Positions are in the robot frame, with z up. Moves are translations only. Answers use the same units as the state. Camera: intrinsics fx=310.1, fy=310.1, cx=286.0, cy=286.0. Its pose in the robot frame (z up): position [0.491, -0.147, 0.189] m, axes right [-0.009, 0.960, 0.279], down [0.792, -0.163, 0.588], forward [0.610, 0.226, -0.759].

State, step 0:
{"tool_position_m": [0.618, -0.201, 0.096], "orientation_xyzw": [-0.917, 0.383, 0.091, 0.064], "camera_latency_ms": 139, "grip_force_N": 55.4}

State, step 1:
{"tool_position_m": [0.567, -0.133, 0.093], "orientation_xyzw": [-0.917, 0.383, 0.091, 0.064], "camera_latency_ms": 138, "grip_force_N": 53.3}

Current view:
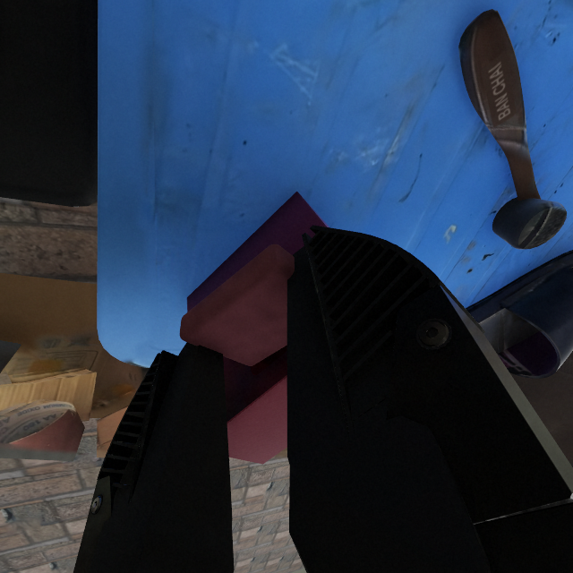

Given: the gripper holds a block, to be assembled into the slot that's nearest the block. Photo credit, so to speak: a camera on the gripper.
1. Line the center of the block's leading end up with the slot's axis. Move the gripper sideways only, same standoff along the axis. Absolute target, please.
[0.568, -0.134, 0.085]

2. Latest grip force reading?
53.3 N

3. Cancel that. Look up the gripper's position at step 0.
[0.618, -0.201, 0.096]
